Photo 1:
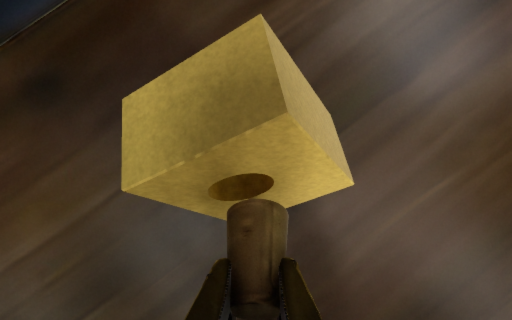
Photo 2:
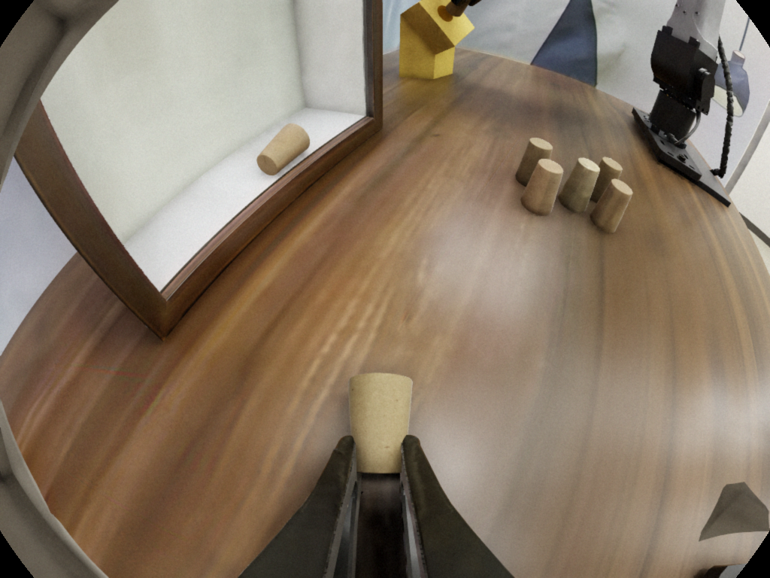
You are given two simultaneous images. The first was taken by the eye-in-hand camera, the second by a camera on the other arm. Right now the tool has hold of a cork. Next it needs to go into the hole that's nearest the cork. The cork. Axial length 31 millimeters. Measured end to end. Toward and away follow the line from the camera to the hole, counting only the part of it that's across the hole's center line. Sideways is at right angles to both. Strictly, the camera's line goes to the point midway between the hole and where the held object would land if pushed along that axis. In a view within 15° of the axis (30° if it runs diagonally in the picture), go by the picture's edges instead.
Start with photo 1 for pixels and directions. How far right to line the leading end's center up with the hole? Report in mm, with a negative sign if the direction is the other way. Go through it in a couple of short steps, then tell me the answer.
Leading end at [257, 215], hole at [241, 188]
Gap along the axis ≈ 10.8 mm
Pushed straight in, it lands at [252, 186]
Its miss has a component of 11.1 px right
Scale that way ≈ 2.83 px/mm
Offset = 11.1 / 2.83 = 3.9 mm
Answer: -3.9
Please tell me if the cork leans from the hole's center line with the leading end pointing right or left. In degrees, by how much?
Right, 11 degrees
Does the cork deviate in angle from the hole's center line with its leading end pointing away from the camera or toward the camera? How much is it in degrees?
Away, 15 degrees
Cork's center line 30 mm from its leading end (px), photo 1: [255, 309]
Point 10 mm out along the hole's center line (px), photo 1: [245, 215]
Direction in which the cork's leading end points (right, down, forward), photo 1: [0.02, -0.75, 0.66]
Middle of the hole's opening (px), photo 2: [445, 13]
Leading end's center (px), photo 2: [453, 10]
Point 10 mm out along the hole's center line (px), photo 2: [450, 10]
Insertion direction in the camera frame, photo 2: [-0.52, -0.27, 0.81]
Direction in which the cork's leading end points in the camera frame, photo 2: [-0.26, -0.13, 0.96]
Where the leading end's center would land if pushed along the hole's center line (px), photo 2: [447, 13]
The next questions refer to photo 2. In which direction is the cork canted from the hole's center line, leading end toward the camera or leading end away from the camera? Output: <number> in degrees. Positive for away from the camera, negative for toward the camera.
5
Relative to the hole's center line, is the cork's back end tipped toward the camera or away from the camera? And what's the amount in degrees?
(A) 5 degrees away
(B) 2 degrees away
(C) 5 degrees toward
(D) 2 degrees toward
C
